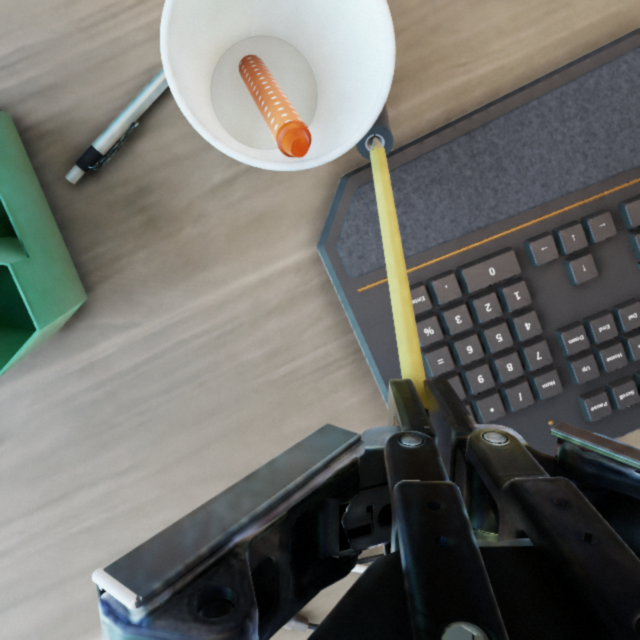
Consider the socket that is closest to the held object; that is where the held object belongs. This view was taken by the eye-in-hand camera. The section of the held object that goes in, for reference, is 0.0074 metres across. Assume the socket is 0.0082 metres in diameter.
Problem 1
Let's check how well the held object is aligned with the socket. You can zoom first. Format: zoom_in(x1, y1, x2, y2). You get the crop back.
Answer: zoom_in(330, 90, 430, 190)
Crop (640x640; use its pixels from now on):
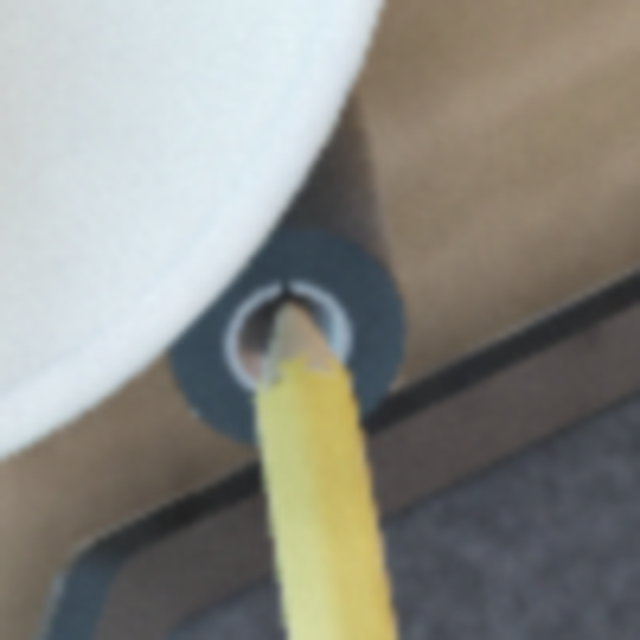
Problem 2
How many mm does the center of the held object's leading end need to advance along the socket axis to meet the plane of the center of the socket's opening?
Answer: 5.8 mm
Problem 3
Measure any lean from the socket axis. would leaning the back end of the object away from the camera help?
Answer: no
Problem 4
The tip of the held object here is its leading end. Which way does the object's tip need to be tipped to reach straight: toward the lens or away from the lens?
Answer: Away from the lens, by 3.3°.
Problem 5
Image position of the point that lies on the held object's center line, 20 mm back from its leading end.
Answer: (310, 432)
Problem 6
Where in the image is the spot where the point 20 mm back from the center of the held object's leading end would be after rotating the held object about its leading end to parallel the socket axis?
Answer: (307, 418)
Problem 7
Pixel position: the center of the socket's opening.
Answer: (288, 342)
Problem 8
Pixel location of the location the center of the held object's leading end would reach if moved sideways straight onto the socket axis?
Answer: (293, 378)
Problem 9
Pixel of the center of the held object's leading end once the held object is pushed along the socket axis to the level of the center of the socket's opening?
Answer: (281, 252)
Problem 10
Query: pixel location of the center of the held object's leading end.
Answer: (286, 287)
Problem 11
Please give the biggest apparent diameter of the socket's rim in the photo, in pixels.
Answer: 106
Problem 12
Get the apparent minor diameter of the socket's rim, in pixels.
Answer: 96
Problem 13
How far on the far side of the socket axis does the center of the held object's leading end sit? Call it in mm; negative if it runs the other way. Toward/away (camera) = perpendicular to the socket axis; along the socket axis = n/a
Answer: -7.5
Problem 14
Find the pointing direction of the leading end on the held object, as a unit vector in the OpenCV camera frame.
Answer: [-0.02, -0.75, 0.67]
